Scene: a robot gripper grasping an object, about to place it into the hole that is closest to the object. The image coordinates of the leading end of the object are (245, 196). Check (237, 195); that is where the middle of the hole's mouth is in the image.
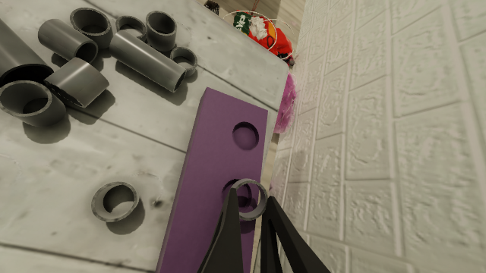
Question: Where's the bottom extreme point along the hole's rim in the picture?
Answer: (235, 214)
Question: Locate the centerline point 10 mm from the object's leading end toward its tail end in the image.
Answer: (249, 199)
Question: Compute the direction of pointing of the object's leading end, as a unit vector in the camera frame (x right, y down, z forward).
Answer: [-0.24, 0.10, 0.96]
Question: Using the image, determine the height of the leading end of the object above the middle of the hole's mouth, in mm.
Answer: 16.1 mm
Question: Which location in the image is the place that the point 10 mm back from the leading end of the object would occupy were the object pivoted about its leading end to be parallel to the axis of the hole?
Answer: (252, 197)
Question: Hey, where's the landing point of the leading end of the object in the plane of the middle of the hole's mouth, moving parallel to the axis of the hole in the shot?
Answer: (237, 195)
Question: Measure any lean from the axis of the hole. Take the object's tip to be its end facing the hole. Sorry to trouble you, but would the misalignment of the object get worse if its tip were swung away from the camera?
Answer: Yes
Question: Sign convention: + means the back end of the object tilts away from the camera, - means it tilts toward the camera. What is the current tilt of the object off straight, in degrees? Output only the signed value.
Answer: -10
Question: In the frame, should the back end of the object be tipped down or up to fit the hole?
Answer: up
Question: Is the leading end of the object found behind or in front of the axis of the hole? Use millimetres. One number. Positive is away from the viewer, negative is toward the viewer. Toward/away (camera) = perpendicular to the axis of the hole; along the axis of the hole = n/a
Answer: 0.1
